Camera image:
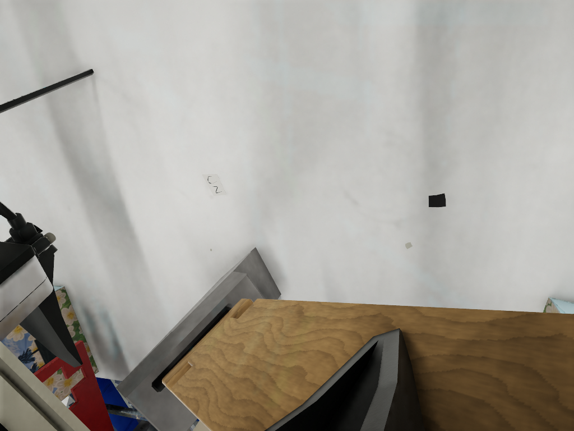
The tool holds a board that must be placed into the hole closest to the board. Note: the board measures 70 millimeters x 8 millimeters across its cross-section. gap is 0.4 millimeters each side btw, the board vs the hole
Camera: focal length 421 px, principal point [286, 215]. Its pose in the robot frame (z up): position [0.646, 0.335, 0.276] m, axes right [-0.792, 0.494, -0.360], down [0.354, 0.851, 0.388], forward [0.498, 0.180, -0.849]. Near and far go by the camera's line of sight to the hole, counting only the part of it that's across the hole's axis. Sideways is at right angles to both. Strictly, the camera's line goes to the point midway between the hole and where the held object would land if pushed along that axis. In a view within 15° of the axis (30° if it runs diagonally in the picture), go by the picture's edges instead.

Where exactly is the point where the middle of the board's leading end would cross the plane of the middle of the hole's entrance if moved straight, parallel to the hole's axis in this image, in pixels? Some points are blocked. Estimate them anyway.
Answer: [197, 336]
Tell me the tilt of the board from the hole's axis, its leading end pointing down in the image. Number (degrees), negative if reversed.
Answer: 1
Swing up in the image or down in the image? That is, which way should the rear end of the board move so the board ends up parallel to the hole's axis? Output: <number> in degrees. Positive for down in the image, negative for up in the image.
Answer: 1
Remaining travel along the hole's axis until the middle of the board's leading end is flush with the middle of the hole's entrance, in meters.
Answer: 0.014 m
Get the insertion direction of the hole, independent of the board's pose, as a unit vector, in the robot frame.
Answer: [0.88, -0.12, -0.46]
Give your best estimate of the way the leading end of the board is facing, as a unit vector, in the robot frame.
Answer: [0.85, 0.06, -0.52]
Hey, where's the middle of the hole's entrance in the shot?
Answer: [196, 345]
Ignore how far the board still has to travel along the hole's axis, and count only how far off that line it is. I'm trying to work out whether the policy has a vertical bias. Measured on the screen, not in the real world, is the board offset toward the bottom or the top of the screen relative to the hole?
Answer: Top
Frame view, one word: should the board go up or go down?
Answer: down
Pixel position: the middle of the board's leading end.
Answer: [207, 340]
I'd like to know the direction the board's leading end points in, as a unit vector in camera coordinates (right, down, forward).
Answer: [-0.46, 0.15, 0.88]
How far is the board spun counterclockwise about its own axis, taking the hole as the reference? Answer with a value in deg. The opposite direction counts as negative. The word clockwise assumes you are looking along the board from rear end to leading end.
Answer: 0
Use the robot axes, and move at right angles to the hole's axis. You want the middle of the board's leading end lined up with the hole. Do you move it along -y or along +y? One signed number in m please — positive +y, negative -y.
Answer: 0.004
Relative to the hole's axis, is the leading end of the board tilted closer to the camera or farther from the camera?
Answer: Farther
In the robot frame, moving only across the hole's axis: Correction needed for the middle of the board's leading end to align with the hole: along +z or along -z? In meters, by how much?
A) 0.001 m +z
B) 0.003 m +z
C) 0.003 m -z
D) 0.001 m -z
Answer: B
